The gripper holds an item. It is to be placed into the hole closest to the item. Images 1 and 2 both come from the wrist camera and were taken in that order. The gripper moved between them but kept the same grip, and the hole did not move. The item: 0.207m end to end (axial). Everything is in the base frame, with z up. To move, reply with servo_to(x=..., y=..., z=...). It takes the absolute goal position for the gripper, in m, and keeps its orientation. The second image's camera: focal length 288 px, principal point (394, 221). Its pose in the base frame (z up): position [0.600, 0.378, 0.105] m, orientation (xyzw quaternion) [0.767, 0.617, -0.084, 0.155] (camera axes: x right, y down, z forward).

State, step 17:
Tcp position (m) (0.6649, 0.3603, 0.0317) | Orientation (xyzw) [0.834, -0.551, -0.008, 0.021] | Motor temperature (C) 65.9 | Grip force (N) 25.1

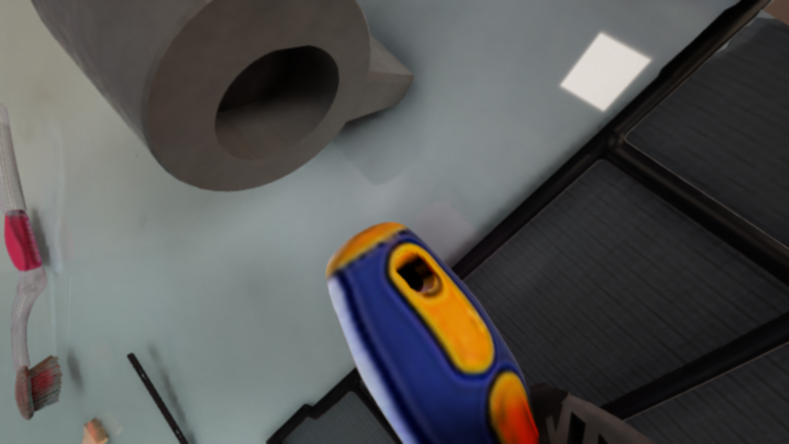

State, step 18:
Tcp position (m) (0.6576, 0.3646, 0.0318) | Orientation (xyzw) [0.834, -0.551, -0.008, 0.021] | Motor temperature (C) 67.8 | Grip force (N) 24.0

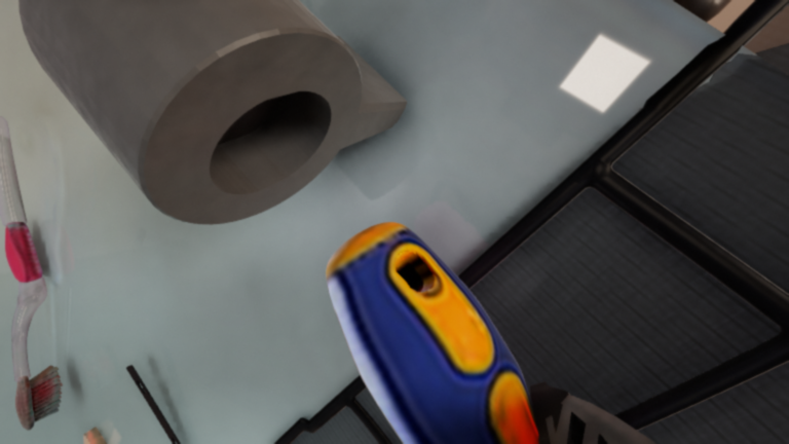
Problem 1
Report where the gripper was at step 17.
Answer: (0.6649, 0.3603, 0.0317)
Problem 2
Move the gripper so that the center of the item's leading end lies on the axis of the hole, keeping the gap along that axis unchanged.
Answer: servo_to(x=0.6552, y=0.3684, z=0.0403)
